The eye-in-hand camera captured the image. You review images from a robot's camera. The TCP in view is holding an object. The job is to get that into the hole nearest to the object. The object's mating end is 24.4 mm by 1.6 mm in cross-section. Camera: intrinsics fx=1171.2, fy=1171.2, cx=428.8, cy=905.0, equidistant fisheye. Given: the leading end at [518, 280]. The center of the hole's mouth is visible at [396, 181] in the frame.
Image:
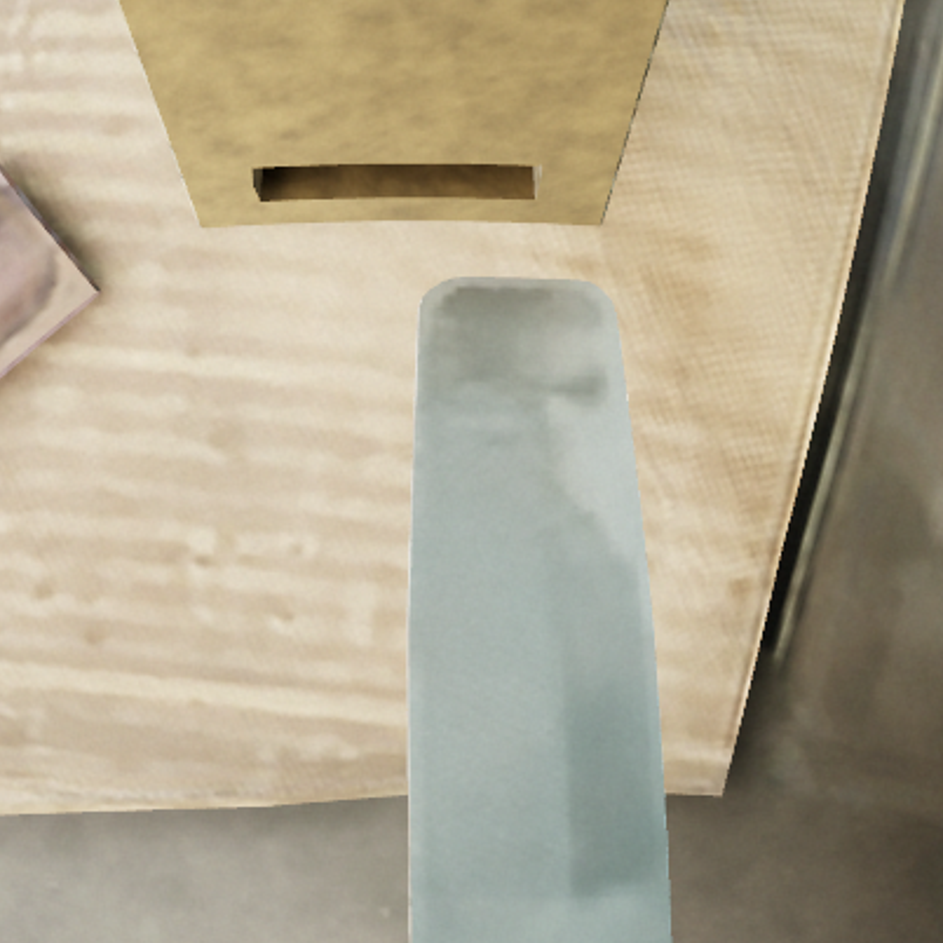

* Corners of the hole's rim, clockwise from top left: [248, 168], [543, 166], [537, 200], [257, 202]
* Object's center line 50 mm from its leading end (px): [537, 671]
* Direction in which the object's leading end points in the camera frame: [-0.01, -0.99, 0.14]
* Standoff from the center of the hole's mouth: 2.8 mm
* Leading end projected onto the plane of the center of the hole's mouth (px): [517, 259]
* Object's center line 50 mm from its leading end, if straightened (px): [524, 693]
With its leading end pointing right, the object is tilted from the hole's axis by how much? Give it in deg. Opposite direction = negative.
-1
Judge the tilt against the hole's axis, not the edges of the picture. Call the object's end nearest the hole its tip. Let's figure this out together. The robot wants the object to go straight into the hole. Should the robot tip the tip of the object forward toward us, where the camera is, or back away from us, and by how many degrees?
Forward toward us, 11 degrees.
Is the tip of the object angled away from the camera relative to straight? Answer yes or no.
yes
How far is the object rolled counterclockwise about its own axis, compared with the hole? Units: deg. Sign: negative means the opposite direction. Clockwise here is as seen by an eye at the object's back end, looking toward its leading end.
-1
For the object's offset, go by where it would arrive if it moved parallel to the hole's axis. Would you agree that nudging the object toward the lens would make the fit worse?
No
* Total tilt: 11 degrees
